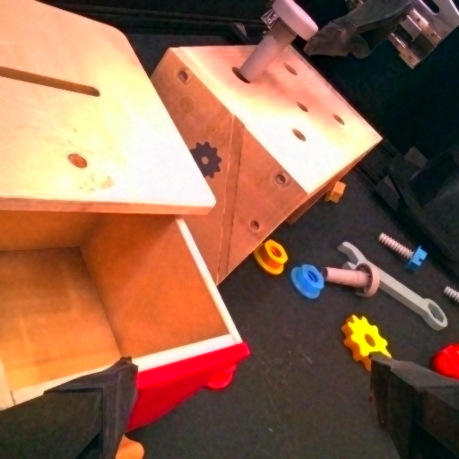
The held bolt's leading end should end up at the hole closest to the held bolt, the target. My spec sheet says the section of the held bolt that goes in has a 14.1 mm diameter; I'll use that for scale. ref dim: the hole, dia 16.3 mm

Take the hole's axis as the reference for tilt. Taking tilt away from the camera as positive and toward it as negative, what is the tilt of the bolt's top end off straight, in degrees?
+5°
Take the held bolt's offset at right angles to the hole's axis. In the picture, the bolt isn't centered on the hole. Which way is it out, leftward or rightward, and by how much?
Rightward, 3 mm
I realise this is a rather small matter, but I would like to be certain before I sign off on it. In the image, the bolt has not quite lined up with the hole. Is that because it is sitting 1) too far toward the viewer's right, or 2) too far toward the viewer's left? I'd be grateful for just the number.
1
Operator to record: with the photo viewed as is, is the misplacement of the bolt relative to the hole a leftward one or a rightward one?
Rightward
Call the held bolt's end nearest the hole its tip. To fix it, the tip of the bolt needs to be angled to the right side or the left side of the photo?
It needs to be angled to the right side.
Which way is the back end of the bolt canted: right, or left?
It's canted right.
